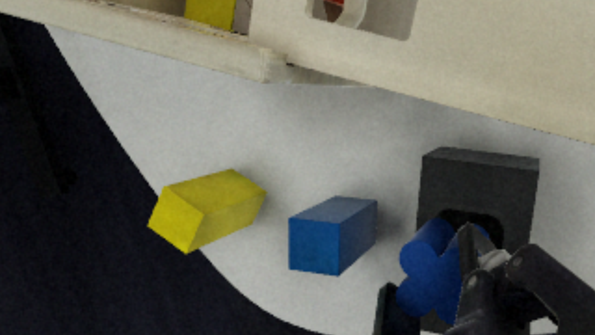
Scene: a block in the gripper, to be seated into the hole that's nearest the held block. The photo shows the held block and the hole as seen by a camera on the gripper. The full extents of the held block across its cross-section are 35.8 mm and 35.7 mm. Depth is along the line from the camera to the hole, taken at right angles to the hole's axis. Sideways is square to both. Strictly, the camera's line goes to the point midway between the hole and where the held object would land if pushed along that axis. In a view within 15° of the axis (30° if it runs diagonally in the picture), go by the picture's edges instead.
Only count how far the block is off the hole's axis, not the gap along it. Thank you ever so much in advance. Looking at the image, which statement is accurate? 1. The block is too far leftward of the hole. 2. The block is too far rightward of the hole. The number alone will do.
1
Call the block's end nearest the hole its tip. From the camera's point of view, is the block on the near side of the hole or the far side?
The far side.
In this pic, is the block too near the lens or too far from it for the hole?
Too far
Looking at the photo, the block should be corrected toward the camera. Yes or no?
Yes
